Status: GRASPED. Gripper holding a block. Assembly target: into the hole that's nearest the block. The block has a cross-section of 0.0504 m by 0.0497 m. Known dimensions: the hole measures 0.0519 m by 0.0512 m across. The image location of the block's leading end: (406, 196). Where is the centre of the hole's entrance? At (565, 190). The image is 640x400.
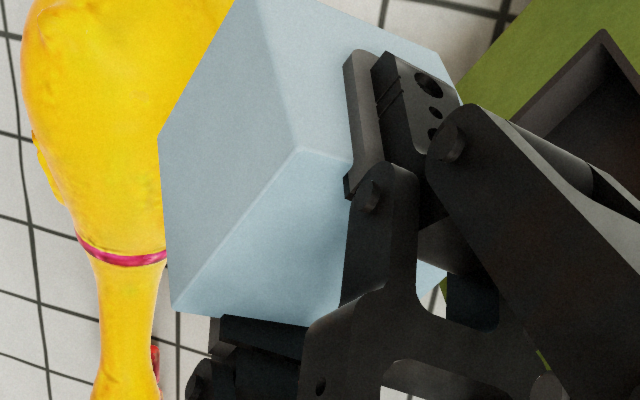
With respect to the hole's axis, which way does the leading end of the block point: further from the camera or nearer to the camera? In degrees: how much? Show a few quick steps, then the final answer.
If it were straight, the block would be seen about 52° from end-on
It's seen about 52° from end-on
Its back end leans 52 - 52 = 0°
Answer: 0°
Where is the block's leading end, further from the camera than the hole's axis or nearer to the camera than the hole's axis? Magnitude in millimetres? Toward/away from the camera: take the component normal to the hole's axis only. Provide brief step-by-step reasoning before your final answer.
Leading end at (406, 196), hole at (565, 190)
Gap along the axis ≈ 27.8 mm
Pushed straight in, it lands at (491, 222)
Its miss has a component of 58.9 px further from the camera
Scale that way ≈ 3.12 px/mm
Offset = 58.9 / 3.12 = 18.9 mm
Answer: 18.9 mm further
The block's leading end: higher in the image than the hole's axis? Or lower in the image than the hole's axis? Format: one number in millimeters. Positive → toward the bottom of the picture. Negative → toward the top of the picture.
12.8
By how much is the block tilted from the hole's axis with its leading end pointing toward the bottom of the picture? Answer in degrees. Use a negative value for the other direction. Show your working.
Leading end at (406, 196)
50 mm back along its center line: (212, 142)
If it were straight, that would be at (213, 137)
The difference has a component of 4.3 px toward the bottom of the picture
At about 5.09 px/mm, that's 4.3 / 5.09 = 0.8 mm
Its back end leans asin(0.8 / 50) = 1° that way, so its leading end points toward the top of the picture
Answer: -1
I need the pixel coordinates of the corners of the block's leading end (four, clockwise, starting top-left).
(439, 49), (520, 213), (373, 347), (325, 184)
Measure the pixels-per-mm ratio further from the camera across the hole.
3.4
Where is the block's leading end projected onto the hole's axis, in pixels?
(478, 159)
